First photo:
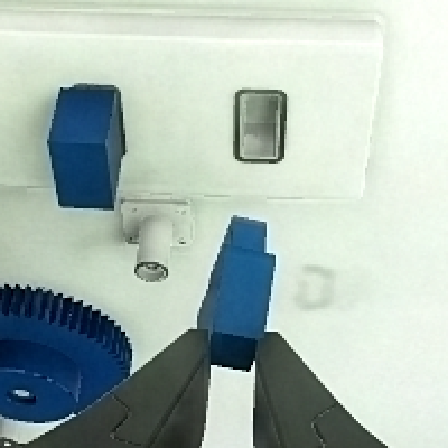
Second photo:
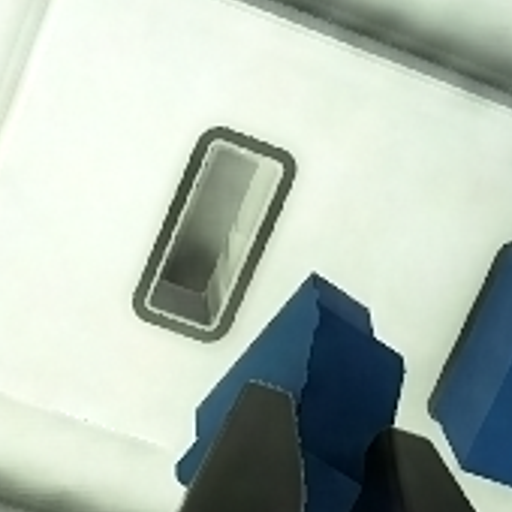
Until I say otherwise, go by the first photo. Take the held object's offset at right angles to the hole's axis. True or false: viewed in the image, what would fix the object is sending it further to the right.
True
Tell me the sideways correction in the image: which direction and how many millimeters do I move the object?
Right, 3.6 mm
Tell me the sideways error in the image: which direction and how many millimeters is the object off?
Left, 3.6 mm
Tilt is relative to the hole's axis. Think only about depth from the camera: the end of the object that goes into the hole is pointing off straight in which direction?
Away from the camera
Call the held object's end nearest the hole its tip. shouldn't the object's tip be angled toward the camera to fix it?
yes
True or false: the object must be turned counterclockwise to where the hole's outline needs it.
True
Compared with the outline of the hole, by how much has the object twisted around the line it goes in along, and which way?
Clockwise, 14°.
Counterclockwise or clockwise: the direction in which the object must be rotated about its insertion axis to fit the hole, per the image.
counterclockwise
